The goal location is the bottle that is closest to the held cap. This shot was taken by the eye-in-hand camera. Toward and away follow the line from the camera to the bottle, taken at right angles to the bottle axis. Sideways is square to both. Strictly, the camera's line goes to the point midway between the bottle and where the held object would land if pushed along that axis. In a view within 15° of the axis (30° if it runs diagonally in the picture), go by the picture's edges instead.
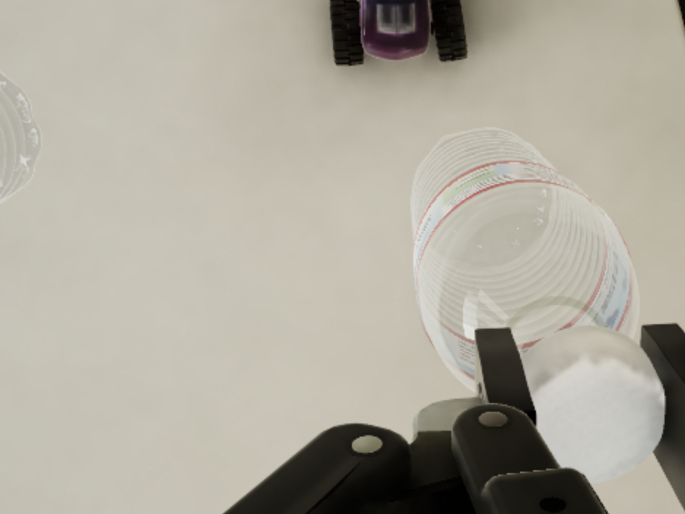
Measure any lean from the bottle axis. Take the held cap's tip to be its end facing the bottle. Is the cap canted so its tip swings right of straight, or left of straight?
Right
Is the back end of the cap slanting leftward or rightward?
It slants leftward.
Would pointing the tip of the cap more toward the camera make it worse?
Yes
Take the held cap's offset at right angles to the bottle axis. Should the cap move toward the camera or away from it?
away
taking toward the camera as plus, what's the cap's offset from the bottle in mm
+9.6 mm
